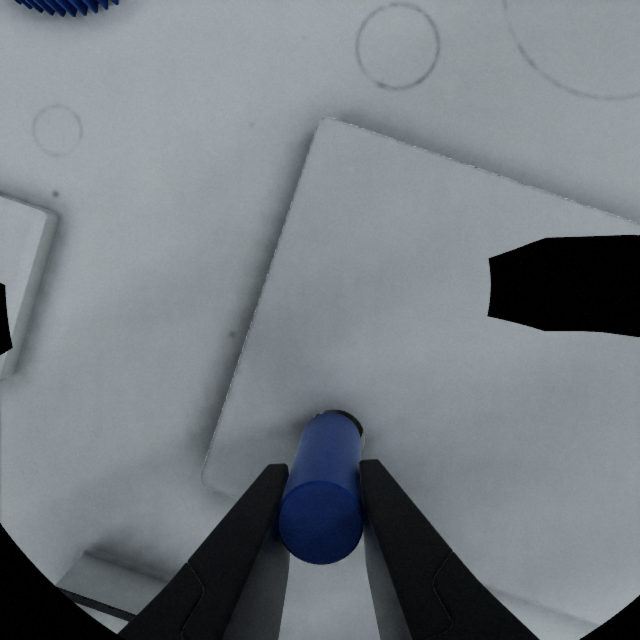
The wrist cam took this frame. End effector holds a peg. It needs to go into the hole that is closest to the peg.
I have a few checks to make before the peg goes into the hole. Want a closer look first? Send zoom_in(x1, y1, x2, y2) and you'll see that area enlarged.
zoom_in(250, 360, 440, 550)
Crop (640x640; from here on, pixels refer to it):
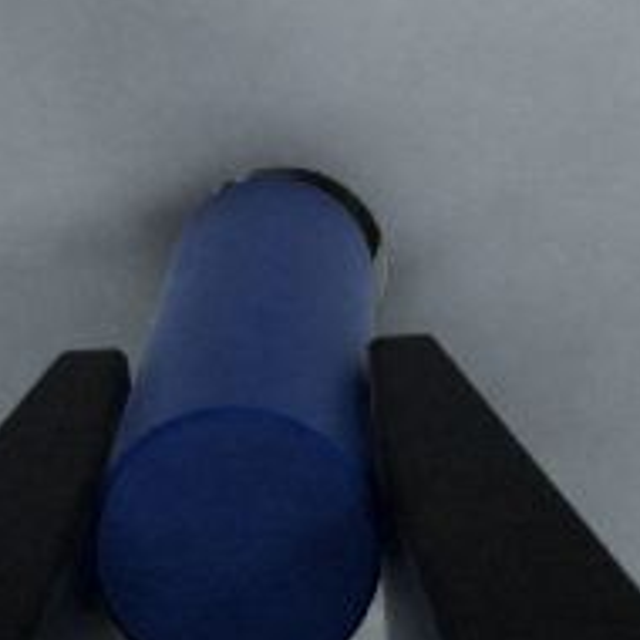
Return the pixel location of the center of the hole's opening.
(283, 270)
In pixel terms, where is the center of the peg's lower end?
(272, 272)
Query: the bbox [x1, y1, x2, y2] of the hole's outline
[179, 169, 387, 369]
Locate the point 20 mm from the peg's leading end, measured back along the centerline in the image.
(263, 359)
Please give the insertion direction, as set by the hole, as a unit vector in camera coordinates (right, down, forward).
[0.04, -0.09, 1.00]
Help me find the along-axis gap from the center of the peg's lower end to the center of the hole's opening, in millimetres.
2.4 mm
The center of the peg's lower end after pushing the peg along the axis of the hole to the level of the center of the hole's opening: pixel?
(273, 264)
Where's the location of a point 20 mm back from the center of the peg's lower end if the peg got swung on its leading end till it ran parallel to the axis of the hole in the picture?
(265, 359)
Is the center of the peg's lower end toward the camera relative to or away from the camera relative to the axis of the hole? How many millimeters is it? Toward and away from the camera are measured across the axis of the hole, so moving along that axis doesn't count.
toward, 0.4 mm
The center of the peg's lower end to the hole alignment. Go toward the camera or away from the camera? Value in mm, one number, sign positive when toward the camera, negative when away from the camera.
-0.4
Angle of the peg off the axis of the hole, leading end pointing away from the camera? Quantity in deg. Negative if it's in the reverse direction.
0
